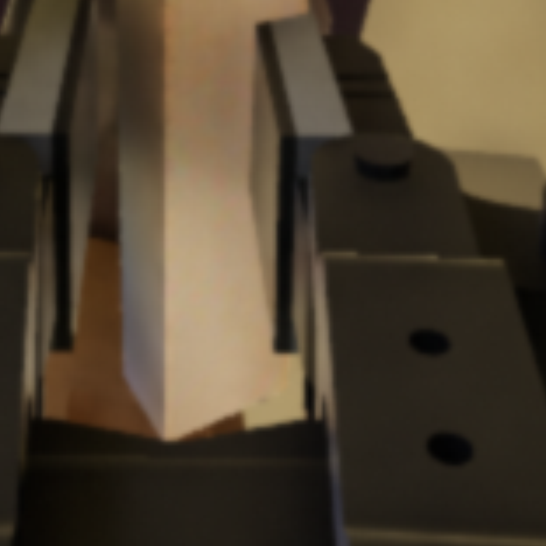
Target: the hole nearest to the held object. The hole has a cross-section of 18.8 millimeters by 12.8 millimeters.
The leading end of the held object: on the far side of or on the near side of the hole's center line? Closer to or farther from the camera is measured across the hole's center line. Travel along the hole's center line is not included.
Far side
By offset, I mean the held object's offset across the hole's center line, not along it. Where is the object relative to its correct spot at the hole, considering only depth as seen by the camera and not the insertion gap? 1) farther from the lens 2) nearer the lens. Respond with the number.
1
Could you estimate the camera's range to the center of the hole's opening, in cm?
18.2 cm
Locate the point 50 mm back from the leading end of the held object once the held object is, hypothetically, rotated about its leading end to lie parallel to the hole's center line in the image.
[319, 35]
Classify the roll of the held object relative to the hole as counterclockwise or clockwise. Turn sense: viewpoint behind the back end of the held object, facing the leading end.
Counterclockwise
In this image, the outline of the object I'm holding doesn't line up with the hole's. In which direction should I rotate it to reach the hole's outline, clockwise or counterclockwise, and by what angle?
Clockwise, 27°.
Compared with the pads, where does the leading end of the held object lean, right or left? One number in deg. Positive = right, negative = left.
0
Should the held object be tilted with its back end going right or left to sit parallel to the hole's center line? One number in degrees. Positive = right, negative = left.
13
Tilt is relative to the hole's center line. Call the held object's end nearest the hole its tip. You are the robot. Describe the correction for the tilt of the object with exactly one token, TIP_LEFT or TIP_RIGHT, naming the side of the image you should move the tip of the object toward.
TIP_LEFT
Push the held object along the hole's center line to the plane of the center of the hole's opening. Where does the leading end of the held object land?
[194, 415]
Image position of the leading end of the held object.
[204, 383]
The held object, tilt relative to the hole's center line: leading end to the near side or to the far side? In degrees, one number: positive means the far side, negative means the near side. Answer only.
13
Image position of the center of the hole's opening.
[140, 439]
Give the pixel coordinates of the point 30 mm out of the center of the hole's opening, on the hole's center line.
[206, 232]
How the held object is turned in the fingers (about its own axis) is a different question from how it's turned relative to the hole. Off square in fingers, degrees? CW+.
-27°
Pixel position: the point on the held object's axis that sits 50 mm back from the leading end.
[210, 57]
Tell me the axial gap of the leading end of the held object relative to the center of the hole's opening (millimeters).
5.0 mm
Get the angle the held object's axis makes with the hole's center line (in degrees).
18°
